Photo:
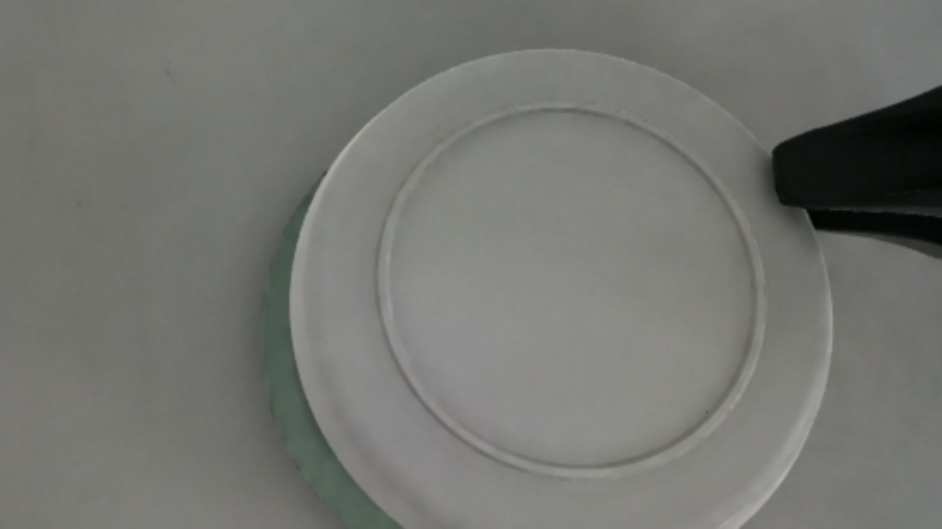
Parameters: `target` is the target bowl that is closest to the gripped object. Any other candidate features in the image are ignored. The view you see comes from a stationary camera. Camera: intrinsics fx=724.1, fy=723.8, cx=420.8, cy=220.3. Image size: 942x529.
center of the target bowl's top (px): [501, 324]
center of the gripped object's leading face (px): [556, 290]
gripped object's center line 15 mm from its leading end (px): [565, 279]
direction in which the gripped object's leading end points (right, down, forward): [-0.01, 0.32, 0.95]
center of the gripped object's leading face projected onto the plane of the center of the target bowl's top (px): [538, 301]
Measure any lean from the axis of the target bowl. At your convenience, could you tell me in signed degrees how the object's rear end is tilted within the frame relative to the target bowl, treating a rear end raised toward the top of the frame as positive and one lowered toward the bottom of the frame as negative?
+6°
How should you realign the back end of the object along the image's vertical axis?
Tilt it down
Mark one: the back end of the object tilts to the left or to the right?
left
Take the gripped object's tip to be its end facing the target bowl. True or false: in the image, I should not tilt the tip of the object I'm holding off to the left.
False
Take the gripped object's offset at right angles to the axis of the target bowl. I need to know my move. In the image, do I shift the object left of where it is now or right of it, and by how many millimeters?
Left of it, 14.8 mm
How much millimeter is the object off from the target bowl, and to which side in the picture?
14.8 mm to the right
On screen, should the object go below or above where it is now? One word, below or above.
below
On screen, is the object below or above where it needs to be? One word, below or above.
above
